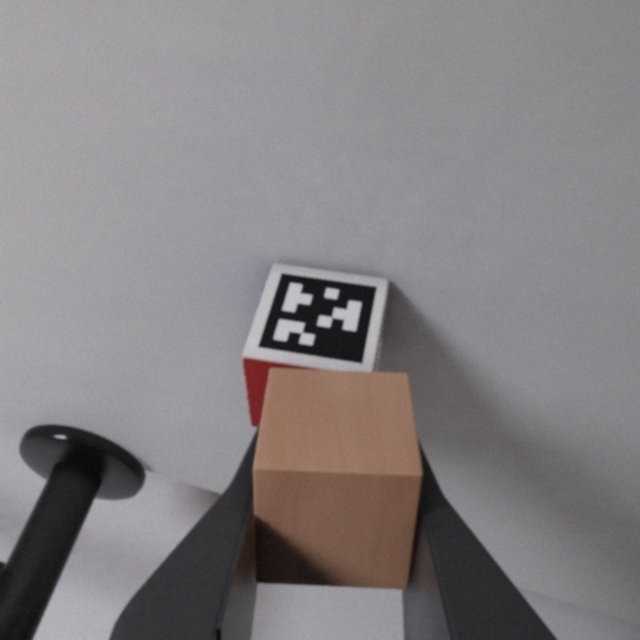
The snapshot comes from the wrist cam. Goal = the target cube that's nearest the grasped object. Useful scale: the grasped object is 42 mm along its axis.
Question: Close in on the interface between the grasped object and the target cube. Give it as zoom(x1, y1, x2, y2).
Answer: zoom(180, 260, 540, 620)
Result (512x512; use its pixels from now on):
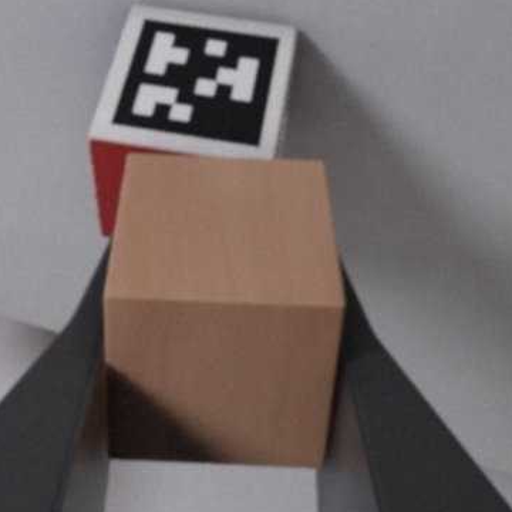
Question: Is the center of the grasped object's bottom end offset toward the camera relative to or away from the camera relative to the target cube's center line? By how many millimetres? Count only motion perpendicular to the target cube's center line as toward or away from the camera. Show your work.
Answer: Leading end at [222, 233], target cube at [179, 204]
Gap along the axis ≈ 13.3 mm
Pushed straight on, it lands at [233, 181]
Its miss has a component of 34.8 px toward the camera
Scale that way ≈ 2.54 px/mm
Offset = 34.8 / 2.54 = 13.7 mm
=> toward, 13.7 mm
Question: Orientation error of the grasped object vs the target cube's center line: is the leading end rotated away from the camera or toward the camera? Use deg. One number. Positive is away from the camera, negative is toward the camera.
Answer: 21
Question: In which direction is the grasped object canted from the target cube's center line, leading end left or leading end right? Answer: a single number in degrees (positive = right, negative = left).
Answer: -6
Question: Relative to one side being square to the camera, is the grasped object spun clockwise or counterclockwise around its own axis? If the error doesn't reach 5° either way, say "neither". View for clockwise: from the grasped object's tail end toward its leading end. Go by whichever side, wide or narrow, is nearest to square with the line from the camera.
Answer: neither
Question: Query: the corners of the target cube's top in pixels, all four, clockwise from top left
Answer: [85, 136], [273, 165], [263, 266], [98, 238]
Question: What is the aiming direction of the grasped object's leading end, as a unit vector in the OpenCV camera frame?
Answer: [0.03, -0.49, 0.87]
